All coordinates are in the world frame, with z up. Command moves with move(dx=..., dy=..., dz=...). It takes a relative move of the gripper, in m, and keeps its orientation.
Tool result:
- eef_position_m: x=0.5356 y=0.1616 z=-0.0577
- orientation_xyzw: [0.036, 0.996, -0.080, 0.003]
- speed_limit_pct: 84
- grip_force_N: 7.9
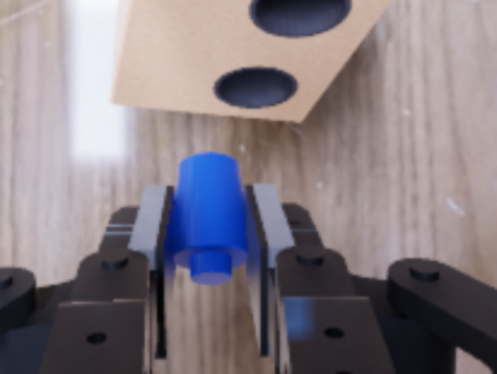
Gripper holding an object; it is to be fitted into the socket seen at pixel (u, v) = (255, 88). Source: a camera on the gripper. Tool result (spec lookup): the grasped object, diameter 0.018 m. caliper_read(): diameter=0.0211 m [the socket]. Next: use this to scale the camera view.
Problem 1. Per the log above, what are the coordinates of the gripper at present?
x=0.5356 y=0.1616 z=-0.0577
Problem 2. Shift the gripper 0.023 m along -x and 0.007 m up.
move(dx=-0.0230, dy=0.0000, dz=0.0070)
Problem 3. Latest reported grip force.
7.9 N
